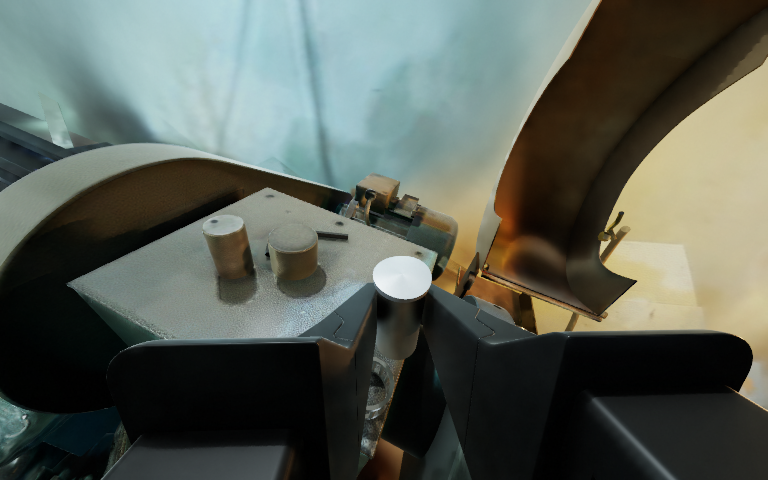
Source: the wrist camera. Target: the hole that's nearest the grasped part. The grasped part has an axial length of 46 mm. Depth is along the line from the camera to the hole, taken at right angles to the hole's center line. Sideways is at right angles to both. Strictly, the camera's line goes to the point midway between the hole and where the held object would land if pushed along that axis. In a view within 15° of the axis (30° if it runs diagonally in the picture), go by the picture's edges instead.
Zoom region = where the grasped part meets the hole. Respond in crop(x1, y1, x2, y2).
crop(310, 230, 510, 430)
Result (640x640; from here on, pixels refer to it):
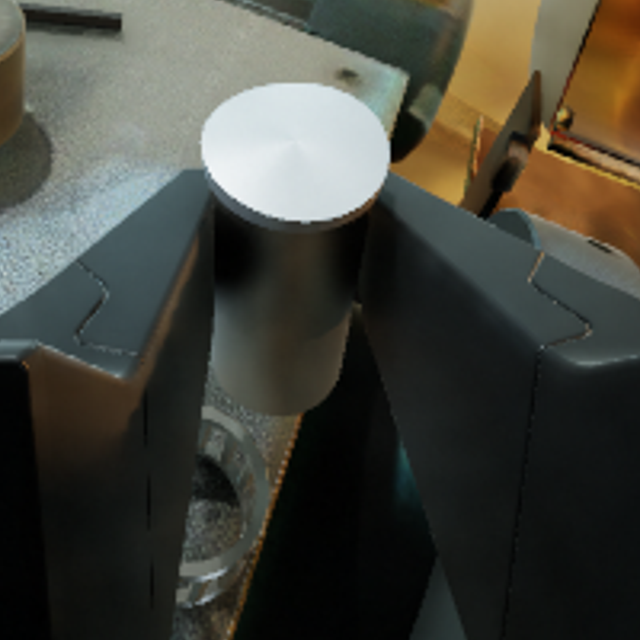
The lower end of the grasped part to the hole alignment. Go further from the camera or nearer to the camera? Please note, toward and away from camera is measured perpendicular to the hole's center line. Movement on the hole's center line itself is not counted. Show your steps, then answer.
Lower end at [276, 352], hole at [191, 483]
Gap along the axis ≈ 17.8 mm
Pushed straight in, it lands at [253, 407]
Its miss has a component of 96.3 px further from the camera
Scale that way ≈ 6.37 px/mm
Offset = 96.3 / 6.37 = 15.1 mm
Answer: Nearer
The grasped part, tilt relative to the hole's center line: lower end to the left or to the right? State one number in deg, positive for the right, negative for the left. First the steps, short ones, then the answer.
Lower end at [276, 352]
30 mm back along its center line: [287, 228]
If it were straight, that would be at [326, 232]
The difference has a component of 37.8 px to the left
At about 7.95 px/mm, that's 37.8 / 7.95 = 4.8 mm
Its top leans asin(4.8 / 30) = 9° that way, so its lower end points to the right
Answer: 9
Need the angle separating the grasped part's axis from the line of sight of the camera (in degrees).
29°
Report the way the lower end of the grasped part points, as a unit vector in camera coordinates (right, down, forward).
[-0.02, 0.79, 0.61]
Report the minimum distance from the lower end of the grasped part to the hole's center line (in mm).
15.8 mm
